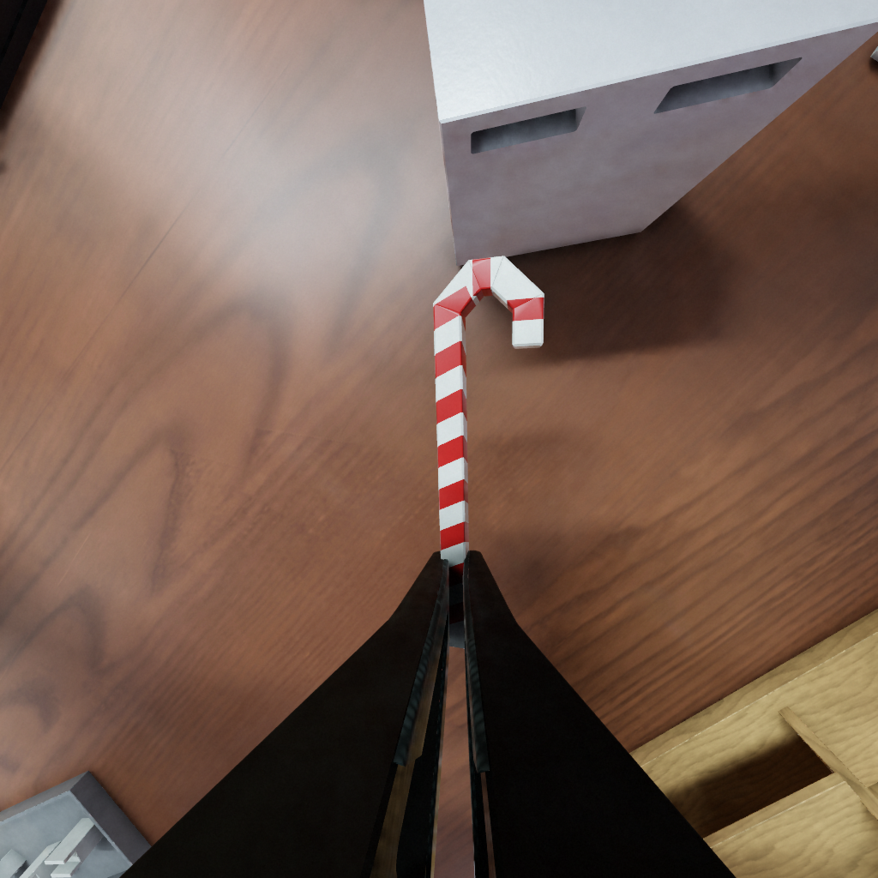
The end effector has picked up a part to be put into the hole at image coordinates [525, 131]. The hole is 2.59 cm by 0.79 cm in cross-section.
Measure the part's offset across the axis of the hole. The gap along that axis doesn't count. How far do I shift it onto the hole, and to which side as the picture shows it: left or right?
11.3 mm to the right
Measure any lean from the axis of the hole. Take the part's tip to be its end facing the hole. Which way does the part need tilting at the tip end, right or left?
Left
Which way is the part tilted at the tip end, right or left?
Right
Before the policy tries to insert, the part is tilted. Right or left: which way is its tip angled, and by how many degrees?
Right, 6 degrees
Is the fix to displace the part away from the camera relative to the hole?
Yes
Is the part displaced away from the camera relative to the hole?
No
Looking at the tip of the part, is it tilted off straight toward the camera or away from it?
Away
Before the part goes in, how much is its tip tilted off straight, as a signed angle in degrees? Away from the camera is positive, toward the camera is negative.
+2°
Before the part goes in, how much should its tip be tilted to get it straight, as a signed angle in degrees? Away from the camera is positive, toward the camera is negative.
-2°
